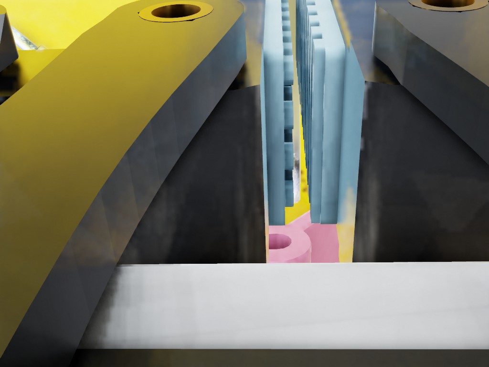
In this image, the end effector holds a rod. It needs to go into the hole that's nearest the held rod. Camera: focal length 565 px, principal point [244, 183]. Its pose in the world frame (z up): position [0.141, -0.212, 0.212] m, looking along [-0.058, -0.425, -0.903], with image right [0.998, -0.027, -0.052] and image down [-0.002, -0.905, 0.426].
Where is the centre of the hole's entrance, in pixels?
[273, 241]

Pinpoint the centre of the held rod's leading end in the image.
[293, 200]

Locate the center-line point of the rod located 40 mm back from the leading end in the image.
[295, 37]

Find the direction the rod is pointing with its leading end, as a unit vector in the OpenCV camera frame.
[0.04, 0.84, 0.54]

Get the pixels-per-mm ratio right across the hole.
3.9

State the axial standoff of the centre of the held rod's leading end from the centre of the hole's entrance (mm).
13.5 mm

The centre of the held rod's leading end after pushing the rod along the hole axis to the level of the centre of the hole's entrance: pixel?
[292, 248]

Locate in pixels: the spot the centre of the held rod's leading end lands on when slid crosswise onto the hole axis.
[273, 194]

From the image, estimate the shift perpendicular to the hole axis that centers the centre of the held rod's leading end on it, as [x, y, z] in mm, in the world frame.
[-4.8, 0.0, -3.4]

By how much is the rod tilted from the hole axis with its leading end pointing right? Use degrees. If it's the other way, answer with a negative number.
0

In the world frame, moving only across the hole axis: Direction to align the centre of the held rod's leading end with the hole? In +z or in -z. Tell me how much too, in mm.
-z, 3.4 mm

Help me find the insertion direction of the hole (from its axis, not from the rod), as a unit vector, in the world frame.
[0.00, -1.00, 0.00]

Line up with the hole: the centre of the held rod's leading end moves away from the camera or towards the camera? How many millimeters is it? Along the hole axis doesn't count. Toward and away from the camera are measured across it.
away, 3.3 mm

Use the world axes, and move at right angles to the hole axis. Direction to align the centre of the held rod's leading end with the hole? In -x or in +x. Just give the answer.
-x

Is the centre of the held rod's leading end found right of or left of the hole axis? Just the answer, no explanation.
right

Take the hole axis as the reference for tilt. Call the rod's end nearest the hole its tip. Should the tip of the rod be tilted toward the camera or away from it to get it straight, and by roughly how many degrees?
Toward the camera, 7°

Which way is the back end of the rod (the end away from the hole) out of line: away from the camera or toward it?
Toward it
